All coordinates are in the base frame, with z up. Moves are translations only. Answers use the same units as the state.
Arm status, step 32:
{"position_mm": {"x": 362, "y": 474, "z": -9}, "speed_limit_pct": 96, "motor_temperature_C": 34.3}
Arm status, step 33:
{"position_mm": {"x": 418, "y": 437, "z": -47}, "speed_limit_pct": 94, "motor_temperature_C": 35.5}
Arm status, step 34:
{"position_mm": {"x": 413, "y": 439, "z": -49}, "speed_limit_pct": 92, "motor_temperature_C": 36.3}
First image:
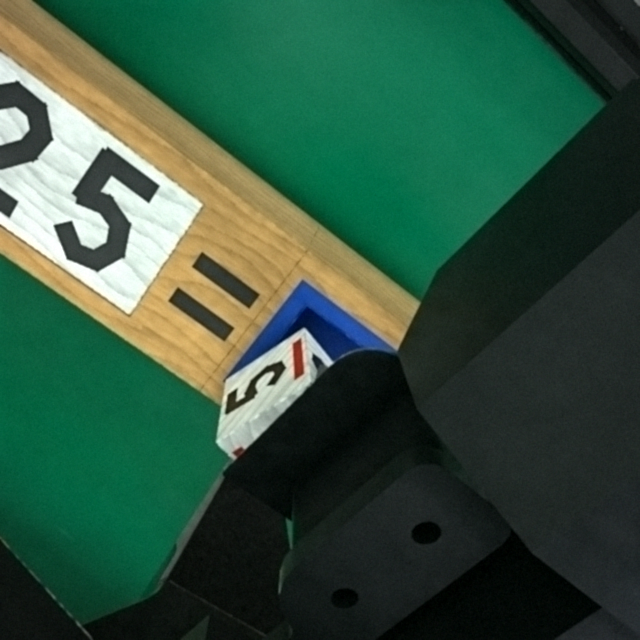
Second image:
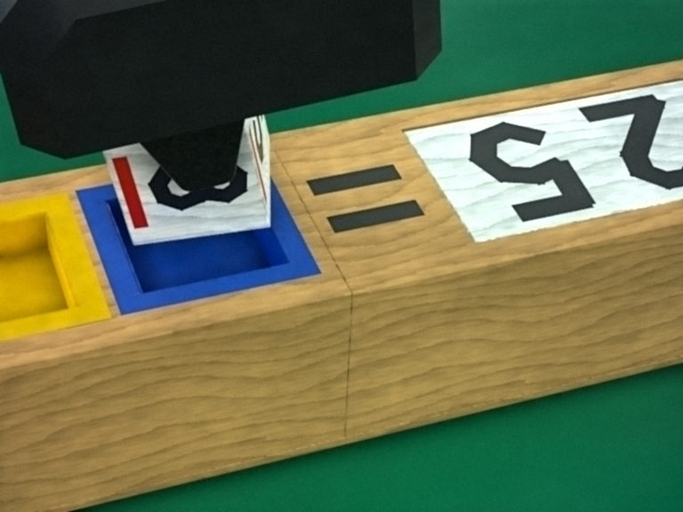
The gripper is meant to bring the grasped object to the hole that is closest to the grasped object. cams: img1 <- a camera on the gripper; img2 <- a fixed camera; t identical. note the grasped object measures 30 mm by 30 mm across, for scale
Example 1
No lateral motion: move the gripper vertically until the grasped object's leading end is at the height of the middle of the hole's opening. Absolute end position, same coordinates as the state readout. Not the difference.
{"x": 413, "y": 439, "z": -55}
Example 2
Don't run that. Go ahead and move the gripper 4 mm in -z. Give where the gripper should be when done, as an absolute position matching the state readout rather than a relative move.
{"x": 413, "y": 439, "z": -53}
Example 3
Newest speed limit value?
92%
